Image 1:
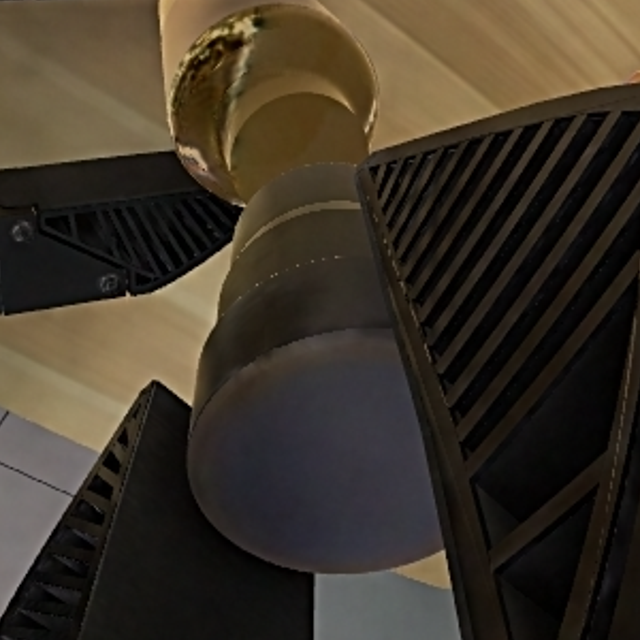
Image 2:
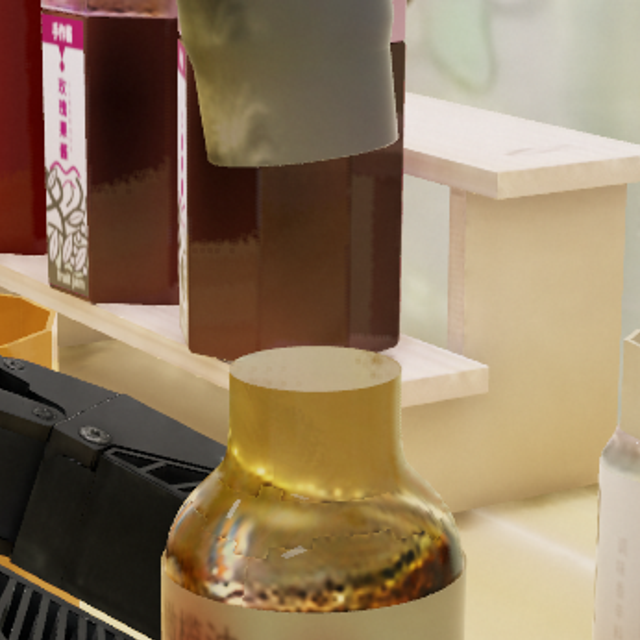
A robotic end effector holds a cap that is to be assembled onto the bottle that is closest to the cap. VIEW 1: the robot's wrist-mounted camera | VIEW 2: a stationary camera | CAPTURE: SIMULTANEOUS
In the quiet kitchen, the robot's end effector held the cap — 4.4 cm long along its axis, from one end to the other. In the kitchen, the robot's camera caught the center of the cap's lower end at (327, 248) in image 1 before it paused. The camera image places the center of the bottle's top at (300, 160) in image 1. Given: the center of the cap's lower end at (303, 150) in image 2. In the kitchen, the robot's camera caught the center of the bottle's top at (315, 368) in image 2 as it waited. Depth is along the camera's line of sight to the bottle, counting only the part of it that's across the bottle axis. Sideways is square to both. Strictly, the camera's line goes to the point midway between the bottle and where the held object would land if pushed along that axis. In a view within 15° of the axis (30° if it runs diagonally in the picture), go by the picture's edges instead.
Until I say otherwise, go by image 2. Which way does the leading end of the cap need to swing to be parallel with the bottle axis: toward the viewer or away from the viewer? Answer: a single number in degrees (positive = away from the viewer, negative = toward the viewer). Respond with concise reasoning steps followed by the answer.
If it were straight, the cap would be seen about 80° from end-on
It's seen about 83° from end-on
Its rear end leans 83 - 80 = 3° away from the viewer, so its leading end points toward the viewer
Answer: 3
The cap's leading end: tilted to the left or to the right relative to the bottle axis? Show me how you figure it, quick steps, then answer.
Leading end at (303, 150)
20 mm back along its center line: (286, 6)
If it were straight, that would be at (304, 5)
The difference has a component of 17.9 px to the left
At about 7.28 px/mm, that's 17.9 / 7.28 = 2.5 mm
Its rear end leans asin(2.5 / 20) = 7° that way, so its leading end points to the right
Answer: right
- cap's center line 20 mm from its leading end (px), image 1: (339, 326)
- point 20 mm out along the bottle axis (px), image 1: (323, 208)
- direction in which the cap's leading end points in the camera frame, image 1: [-0.01, -0.51, 0.86]
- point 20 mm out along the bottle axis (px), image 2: (316, 231)
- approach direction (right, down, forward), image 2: [0.00, 0.96, 0.29]
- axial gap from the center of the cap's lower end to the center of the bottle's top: 31.5 mm
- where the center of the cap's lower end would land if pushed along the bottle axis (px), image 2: (302, 368)
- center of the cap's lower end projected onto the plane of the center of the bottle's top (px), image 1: (290, 165)
